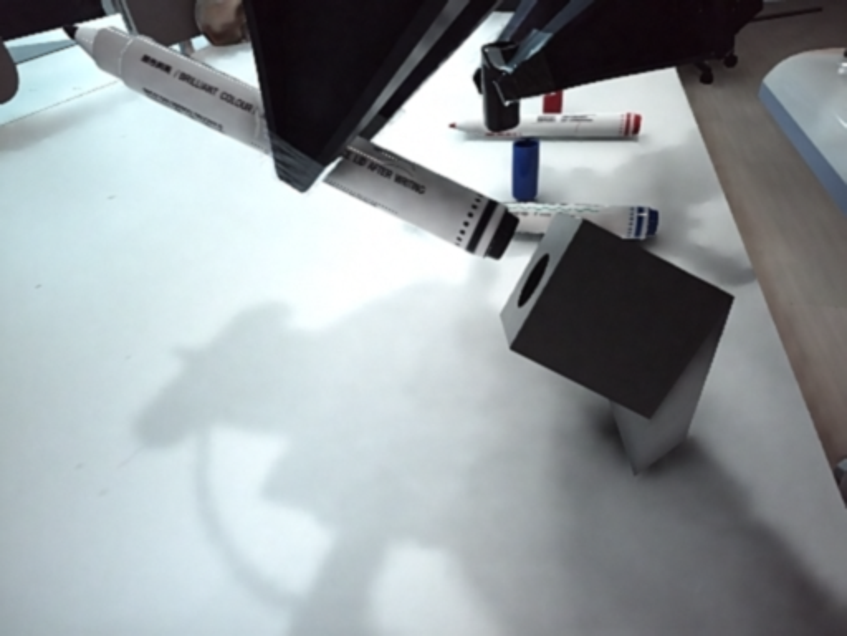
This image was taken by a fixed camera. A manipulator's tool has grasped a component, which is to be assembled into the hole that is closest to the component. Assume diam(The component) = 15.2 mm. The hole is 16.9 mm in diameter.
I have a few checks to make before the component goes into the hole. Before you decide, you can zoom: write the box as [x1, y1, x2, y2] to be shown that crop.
[170, 10, 590, 430]
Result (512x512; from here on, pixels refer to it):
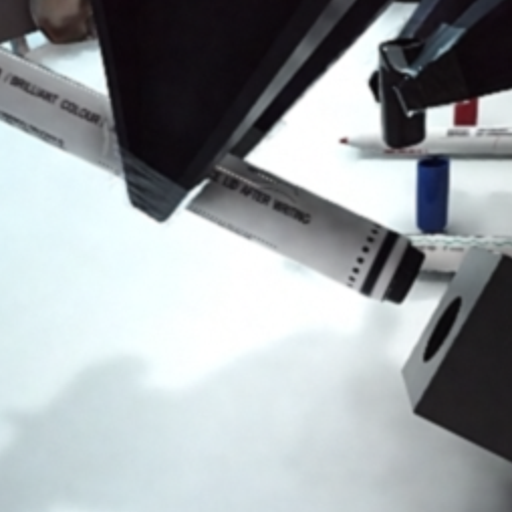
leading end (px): (413, 280)
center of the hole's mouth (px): (441, 329)
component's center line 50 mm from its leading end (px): (207, 182)
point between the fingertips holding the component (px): (180, 188)
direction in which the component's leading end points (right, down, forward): [0.90, 0.44, -0.04]
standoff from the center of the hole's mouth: 12 mm
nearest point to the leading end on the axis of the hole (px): (396, 306)
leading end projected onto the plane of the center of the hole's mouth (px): (461, 304)
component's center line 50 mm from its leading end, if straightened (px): (205, 173)
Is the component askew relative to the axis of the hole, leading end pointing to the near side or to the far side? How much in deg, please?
near side, 5°
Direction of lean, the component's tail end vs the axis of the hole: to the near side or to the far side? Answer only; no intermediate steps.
far side
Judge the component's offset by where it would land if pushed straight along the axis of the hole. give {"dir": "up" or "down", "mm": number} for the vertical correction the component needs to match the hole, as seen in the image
{"dir": "down", "mm": 7}
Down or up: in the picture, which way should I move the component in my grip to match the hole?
down
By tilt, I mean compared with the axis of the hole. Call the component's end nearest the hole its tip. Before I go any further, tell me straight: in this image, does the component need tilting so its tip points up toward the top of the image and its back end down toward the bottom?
No
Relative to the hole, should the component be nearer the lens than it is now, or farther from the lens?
Farther
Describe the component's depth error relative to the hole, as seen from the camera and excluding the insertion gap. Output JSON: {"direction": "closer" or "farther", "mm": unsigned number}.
{"direction": "closer", "mm": 6}
